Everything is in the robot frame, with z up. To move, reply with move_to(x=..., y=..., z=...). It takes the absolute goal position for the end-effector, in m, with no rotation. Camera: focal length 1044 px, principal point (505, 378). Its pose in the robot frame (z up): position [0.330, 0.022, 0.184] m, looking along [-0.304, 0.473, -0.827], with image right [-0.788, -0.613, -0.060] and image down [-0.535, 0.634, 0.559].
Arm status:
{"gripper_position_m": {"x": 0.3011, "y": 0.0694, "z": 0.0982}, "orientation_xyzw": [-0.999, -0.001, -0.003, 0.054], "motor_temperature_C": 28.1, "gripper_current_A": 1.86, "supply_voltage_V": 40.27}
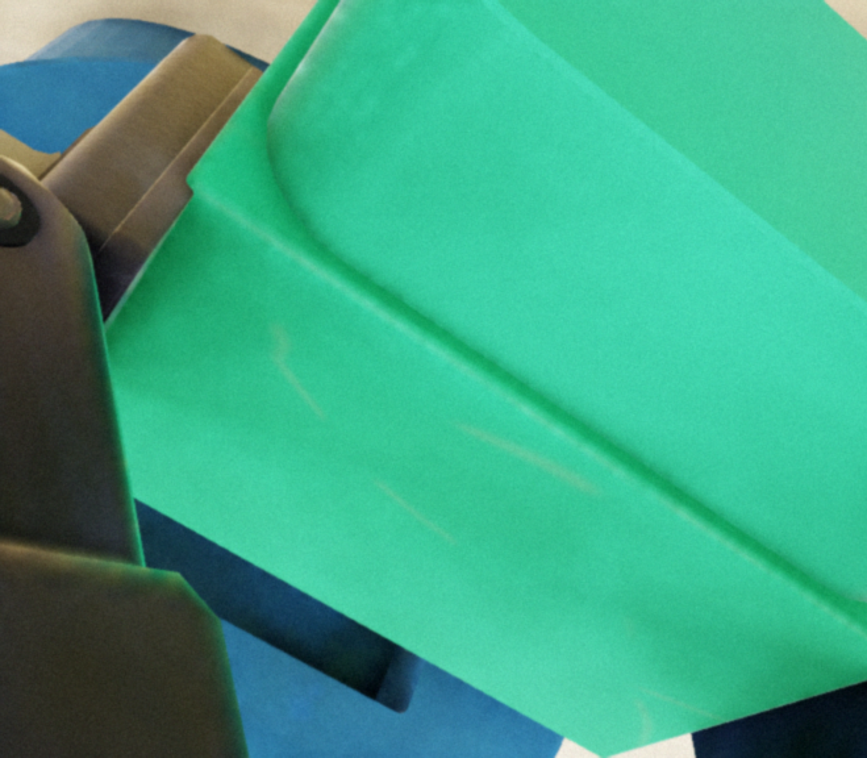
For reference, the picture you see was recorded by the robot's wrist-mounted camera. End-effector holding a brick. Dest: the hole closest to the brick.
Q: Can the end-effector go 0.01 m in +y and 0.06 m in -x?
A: move_to(x=0.2411, y=0.0794, z=0.0982)
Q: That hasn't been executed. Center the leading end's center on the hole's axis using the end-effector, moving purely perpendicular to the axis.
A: move_to(x=0.3129, y=0.0676, z=0.0944)
